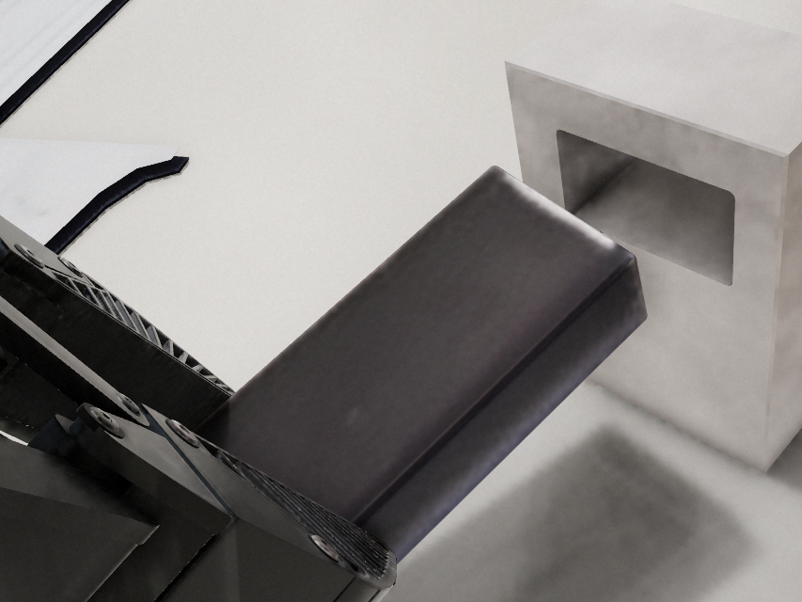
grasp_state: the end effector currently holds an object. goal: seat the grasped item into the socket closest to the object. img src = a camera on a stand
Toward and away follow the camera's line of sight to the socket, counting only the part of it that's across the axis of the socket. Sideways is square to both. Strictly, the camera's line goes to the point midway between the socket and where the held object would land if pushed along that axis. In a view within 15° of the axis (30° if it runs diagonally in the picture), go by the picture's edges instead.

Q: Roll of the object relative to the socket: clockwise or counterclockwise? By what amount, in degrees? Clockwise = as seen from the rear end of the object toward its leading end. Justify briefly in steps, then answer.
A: Across its leading end, its midline runs from (505, 194) to (645, 287)
Matched to the socket, that would run from (506, 198) to (644, 283)
So it's rolled about 4° clockwise
=> Clockwise, 4 degrees

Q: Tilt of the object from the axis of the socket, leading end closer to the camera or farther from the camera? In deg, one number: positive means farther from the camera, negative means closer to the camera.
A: -14

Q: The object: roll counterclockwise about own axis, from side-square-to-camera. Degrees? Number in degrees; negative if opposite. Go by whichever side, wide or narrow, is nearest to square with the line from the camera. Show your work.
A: Across its leading end, its midline runs from (505, 194) to (645, 287)
Square to the camera, that would run from (504, 166) to (638, 310)
So it's rolled about 34° counterclockwise
=> 34

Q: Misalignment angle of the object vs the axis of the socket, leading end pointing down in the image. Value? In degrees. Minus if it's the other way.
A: -1

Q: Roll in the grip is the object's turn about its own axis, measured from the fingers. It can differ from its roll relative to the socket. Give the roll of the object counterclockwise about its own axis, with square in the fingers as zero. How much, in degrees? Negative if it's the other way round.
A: -1

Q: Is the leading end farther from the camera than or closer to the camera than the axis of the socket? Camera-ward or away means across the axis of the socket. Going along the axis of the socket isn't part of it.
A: Farther

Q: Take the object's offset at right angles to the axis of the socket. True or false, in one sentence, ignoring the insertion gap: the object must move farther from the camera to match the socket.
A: False, it must not move farther from the camera.

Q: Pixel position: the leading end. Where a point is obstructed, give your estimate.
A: (571, 238)

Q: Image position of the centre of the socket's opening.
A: (642, 206)

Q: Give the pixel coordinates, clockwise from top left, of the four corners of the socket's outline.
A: (555, 127), (735, 193), (732, 288), (566, 217)

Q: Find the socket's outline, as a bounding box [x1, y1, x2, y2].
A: [555, 127, 735, 288]

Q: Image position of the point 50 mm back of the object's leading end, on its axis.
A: (396, 401)

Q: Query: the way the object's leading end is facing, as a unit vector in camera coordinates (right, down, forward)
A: [0.71, -0.66, 0.23]

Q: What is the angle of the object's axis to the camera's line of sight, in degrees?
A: 70 degrees

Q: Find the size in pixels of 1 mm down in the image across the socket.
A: 4.8

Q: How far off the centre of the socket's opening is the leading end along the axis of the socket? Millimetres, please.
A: 12.1 mm

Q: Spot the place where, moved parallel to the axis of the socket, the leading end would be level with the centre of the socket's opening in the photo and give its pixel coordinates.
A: (606, 207)

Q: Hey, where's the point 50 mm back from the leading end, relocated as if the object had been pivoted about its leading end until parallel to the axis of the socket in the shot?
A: (404, 387)
